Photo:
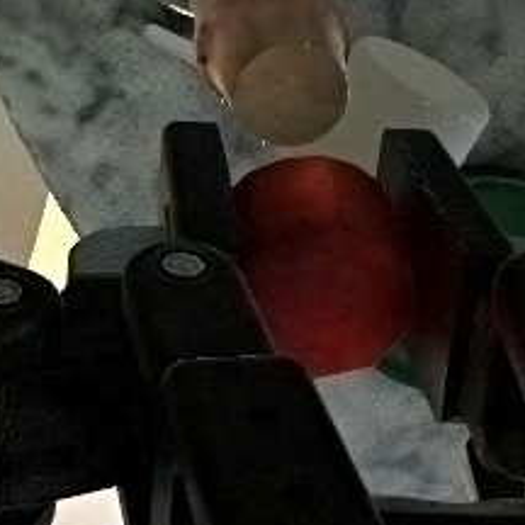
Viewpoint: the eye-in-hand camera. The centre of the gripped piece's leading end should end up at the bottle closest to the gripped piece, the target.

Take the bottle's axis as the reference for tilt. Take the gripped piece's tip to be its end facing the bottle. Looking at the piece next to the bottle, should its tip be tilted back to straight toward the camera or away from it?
Its tip should be tilted back away from the camera.
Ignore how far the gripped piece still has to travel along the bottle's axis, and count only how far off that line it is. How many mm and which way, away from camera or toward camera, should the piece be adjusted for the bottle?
2 mm toward the camera.
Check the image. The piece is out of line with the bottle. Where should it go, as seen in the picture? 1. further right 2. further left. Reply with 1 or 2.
1
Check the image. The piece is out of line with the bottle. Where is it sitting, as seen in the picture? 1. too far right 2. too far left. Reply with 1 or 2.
2
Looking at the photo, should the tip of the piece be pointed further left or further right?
It should be pointed further left.
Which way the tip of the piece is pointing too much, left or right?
It points too much to the right.
